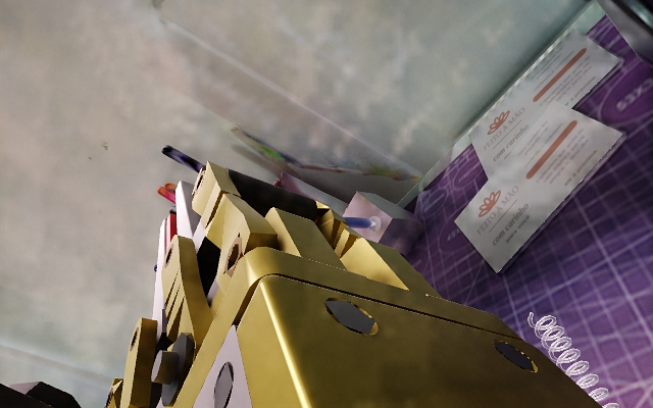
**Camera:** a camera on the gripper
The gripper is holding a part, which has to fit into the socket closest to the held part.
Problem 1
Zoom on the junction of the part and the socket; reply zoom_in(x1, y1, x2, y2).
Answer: zoom_in(300, 170, 410, 280)
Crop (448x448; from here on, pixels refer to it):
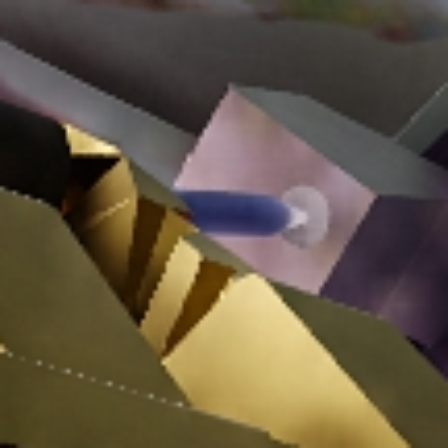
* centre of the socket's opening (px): (302, 216)
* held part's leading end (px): (304, 217)
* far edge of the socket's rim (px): (275, 215)
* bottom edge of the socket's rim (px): (301, 247)
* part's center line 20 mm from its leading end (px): (248, 215)
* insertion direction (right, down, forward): [0.59, 0.05, 0.81]
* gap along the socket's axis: 2.1 mm
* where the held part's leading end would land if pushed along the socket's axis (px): (310, 217)
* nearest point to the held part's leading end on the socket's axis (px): (296, 216)
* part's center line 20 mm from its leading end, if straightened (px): (240, 215)
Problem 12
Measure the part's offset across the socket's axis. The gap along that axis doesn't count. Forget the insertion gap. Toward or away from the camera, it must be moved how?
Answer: Away from the camera
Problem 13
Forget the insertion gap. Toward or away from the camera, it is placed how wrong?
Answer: Too much toward the camera
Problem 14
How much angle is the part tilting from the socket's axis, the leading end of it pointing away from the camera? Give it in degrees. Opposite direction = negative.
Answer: 4
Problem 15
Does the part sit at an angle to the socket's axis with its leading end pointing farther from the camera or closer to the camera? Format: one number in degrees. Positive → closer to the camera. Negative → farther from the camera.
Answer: -4
